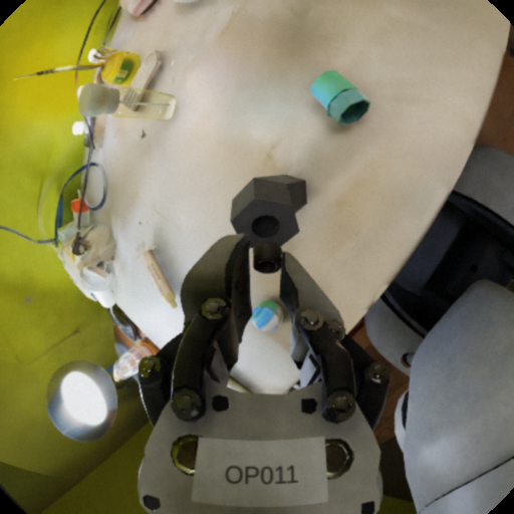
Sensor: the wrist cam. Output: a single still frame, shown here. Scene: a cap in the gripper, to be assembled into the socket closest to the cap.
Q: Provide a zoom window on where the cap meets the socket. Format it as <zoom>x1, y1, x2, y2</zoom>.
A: <zoom>230, 190, 340, 300</zoom>
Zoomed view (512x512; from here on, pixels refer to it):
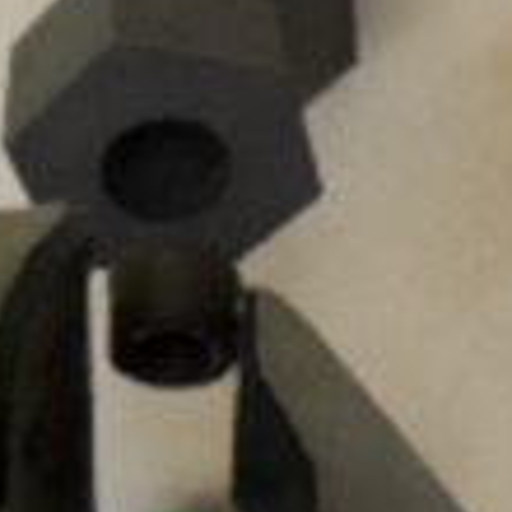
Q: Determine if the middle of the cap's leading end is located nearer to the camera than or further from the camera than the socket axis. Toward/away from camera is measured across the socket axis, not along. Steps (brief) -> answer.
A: Leading end at (173, 281), socket at (167, 172)
Gap along the axis ≈ 14.8 mm
Pushed straight in, it lands at (166, 202)
Its miss has a component of 30.0 px further from the camera
Scale that way ≈ 6.0 px/mm
Offset = 30.0 / 6.0 = 5.0 mm
Answer: Further
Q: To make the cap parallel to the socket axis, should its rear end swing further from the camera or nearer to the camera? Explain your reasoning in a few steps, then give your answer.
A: If it were straight, the cap would be seen about 44° from end-on
It's seen about 51° from end-on
Its rear end leans 51 - 44 = 7° further from the camera, so its leading end points nearer to the camera
Answer: Nearer
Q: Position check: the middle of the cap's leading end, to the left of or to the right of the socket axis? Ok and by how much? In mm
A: Left, 0.4 mm
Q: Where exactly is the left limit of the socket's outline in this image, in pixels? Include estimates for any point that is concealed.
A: (100, 179)
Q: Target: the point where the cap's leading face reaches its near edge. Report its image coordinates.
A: (168, 236)
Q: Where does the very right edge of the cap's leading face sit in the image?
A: (241, 279)
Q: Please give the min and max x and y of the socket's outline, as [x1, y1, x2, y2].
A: [100, 118, 233, 223]
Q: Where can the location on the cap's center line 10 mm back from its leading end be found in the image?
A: (172, 349)
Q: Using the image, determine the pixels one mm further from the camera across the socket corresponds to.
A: 6.1
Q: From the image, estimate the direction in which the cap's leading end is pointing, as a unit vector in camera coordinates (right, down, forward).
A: [0.05, -0.80, 0.60]
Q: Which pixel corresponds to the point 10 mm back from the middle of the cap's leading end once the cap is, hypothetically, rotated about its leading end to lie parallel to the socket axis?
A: (179, 341)
